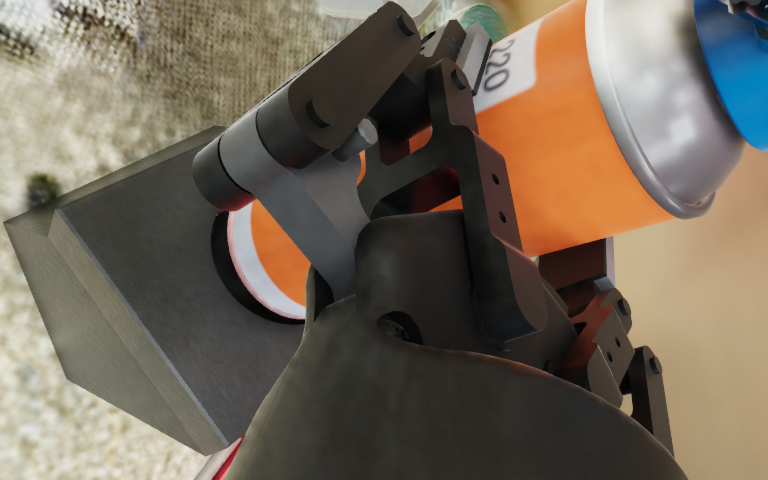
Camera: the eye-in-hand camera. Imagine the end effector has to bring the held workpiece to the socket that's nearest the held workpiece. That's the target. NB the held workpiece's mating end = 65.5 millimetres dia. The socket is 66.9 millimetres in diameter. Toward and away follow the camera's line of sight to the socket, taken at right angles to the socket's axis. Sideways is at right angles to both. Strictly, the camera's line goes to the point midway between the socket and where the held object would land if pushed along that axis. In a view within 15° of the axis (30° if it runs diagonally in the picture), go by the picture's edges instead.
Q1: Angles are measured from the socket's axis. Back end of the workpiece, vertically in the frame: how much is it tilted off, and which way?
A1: 13.3°, down

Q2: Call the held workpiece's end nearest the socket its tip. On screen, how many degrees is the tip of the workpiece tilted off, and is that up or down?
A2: 13.3°, up

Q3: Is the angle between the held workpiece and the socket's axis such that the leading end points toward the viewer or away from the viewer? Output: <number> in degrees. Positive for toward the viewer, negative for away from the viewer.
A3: 4.7

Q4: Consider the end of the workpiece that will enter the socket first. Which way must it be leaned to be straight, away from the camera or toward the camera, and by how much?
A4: Away from the camera, 4.7°

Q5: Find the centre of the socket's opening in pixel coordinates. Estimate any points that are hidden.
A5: (287,250)

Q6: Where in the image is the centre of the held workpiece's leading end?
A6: (294,243)

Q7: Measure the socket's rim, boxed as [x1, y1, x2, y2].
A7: [211, 181, 354, 324]

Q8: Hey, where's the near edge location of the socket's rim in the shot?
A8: (235,298)

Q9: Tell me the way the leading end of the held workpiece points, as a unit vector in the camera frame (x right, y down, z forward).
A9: [-0.69, 0.25, 0.68]

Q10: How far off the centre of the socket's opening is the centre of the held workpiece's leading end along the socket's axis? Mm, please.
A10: 7.8 mm

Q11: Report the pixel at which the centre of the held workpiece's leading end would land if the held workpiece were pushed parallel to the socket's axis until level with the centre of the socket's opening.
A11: (286,250)

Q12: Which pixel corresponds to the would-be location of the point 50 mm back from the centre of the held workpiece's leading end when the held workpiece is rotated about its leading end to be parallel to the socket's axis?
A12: (348,192)

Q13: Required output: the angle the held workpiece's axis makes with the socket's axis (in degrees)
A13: 14.1°
